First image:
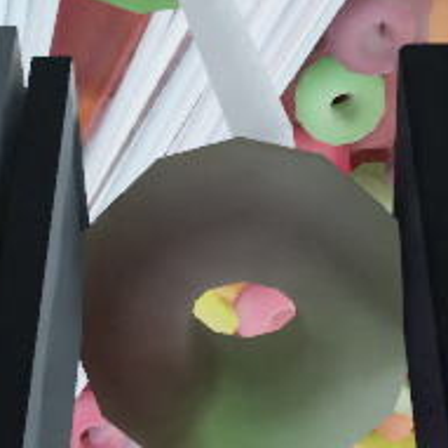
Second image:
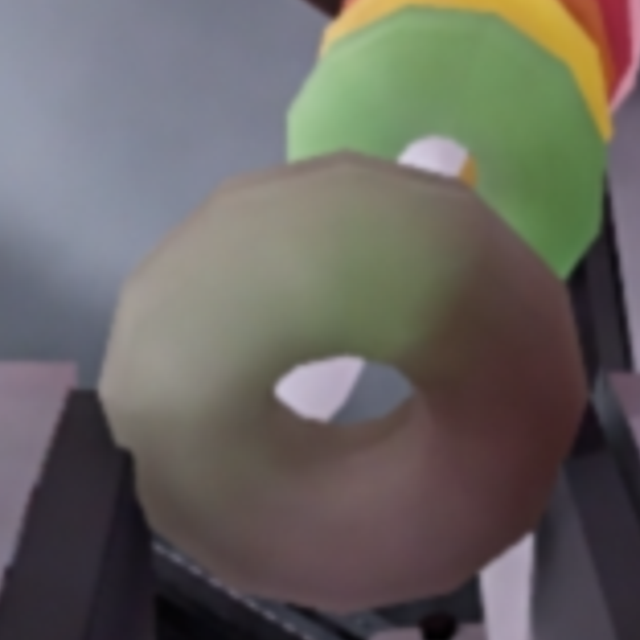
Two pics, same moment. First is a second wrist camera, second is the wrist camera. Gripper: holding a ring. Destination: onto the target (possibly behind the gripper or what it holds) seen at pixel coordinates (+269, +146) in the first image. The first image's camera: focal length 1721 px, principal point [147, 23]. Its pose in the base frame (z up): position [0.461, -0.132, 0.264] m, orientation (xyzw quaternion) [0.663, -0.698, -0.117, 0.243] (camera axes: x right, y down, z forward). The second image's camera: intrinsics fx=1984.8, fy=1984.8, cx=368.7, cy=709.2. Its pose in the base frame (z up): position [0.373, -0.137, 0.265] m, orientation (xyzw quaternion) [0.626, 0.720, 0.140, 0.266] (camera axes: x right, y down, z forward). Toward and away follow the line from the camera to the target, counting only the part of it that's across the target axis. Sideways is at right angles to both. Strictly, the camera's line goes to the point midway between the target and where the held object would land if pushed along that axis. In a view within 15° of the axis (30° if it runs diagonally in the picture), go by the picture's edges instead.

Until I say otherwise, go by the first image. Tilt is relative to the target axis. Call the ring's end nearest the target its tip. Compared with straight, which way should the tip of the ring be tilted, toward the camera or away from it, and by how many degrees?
Toward the camera, 12°
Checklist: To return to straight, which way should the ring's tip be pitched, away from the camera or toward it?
The tip should be pitched 12° toward the camera.
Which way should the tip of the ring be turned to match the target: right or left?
Left
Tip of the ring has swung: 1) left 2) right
2
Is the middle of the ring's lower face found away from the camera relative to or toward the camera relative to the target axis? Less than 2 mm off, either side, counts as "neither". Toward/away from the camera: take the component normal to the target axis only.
Away
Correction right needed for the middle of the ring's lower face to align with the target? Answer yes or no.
Yes
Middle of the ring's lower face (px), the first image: [244, 272]
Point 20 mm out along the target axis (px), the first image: [379, 394]
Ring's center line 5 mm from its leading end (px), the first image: [244, 322]
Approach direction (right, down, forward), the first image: [-0.18, -0.49, 0.85]
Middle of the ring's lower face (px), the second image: [343, 338]
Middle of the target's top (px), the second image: [305, 391]
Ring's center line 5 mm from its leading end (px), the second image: [344, 409]
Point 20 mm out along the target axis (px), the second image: [168, 626]
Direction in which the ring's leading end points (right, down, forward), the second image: [-0.02, -0.67, 0.75]
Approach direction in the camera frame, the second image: [0.21, -0.53, 0.82]
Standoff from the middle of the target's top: 4.6 mm
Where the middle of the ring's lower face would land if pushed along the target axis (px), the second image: [368, 296]
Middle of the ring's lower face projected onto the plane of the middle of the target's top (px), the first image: [225, 221]
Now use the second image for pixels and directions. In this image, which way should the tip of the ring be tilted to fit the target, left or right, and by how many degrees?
Right, 15 degrees
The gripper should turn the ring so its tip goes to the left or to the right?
So the tip goes to the right.
